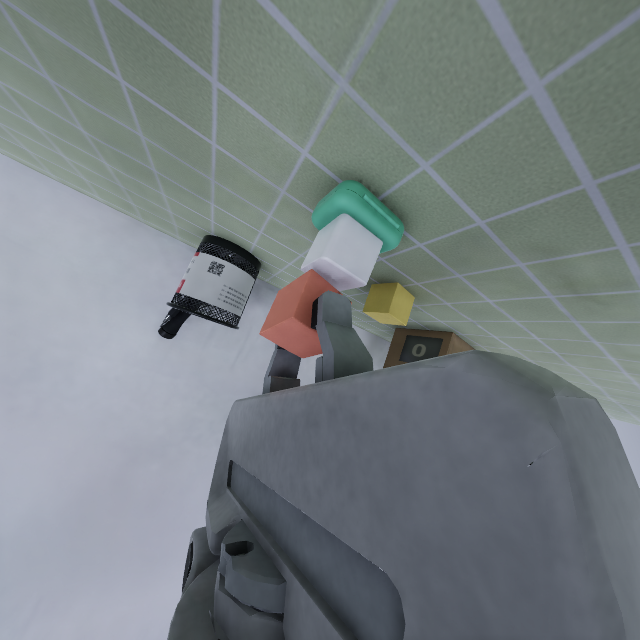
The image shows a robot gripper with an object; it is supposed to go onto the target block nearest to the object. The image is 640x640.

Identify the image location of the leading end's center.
[314, 296]
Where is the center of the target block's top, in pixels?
[331, 277]
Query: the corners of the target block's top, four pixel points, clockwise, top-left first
[297, 270], [322, 257], [370, 286], [338, 292]
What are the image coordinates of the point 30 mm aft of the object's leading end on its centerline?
[302, 336]
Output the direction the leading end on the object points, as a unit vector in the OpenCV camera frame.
[0.23, -0.83, 0.52]
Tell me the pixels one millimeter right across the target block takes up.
1.7
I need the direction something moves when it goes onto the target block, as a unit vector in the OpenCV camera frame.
[0.34, -0.92, 0.17]
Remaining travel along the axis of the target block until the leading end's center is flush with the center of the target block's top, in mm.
10.8 mm
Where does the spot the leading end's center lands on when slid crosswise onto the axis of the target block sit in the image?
[325, 294]
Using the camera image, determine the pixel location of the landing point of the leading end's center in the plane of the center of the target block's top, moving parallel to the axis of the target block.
[320, 281]
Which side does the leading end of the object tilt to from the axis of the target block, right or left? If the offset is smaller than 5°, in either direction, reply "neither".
neither
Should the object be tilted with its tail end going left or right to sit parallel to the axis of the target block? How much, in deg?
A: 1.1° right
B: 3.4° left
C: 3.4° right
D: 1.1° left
B
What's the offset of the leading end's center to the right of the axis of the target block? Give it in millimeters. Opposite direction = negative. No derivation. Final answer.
-6.0
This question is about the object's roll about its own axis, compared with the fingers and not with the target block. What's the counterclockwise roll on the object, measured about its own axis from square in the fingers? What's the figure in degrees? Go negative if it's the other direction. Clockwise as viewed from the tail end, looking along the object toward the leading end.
-10.2
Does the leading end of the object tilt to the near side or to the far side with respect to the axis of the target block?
Far side
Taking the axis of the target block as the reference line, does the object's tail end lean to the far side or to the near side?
Near side
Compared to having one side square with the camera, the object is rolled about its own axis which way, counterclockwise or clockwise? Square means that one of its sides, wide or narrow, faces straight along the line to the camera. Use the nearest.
Clockwise
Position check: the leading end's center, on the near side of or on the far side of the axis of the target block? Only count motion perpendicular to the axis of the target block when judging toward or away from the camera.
Far side
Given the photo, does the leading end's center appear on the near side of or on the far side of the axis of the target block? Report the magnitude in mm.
Far side, 13.4 mm
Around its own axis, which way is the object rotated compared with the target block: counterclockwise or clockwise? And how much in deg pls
Clockwise, 7.7°
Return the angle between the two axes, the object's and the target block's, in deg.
21.6°
